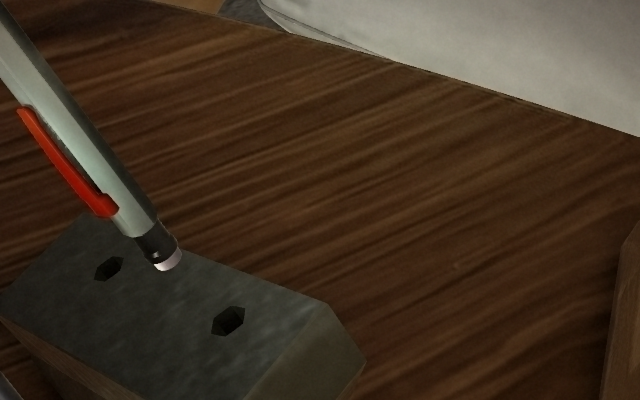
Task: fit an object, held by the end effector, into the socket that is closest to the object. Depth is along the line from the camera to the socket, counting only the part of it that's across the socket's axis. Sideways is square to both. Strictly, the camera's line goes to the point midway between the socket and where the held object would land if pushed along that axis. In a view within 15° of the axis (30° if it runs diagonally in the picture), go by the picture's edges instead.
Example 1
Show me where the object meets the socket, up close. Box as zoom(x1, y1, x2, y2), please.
zoom(0, 140, 260, 400)
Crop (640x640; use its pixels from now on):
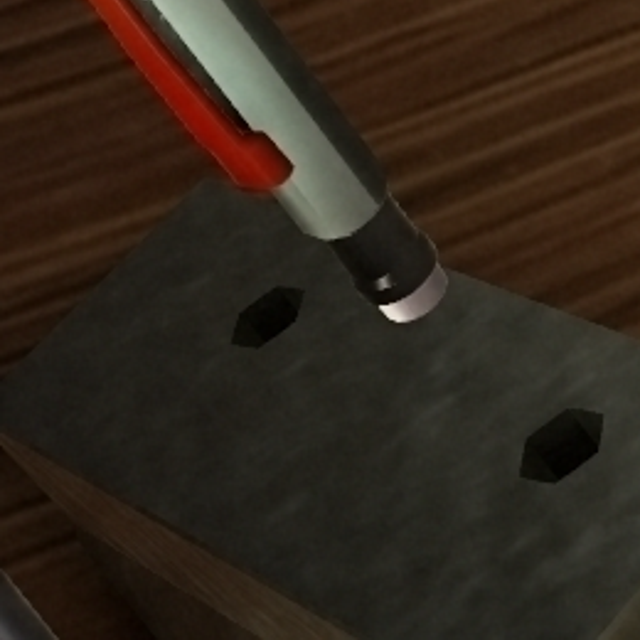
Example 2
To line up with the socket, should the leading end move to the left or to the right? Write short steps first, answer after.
Leading end at (418, 298), socket at (561, 445)
Gap along the axis ≈ 20.9 mm
Pushed straight in, it lands at (536, 448)
Its miss has a component of 21.9 px to the left
Scale that way ≈ 10.87 px/mm
Offset = 21.9 / 10.87 = 2.0 mm
Answer: right
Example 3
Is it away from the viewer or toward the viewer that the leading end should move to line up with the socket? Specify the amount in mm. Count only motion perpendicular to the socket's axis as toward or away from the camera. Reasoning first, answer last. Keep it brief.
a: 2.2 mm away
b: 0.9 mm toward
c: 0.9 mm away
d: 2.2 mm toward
Leading end at (418, 298), socket at (561, 445)
Gap along the axis ≈ 20.9 mm
Pushed straight in, it lands at (536, 448)
Its miss has a component of 13.8 px away from the viewer
Scale that way ≈ 6.33 px/mm
Offset = 13.8 / 6.33 = 2.2 mm
Answer: d
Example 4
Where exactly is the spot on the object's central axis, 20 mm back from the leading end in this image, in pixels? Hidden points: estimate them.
(297, 139)
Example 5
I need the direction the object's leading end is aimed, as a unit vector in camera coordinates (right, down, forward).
[0.44, 0.70, 0.56]
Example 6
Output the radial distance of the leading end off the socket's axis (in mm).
3.0
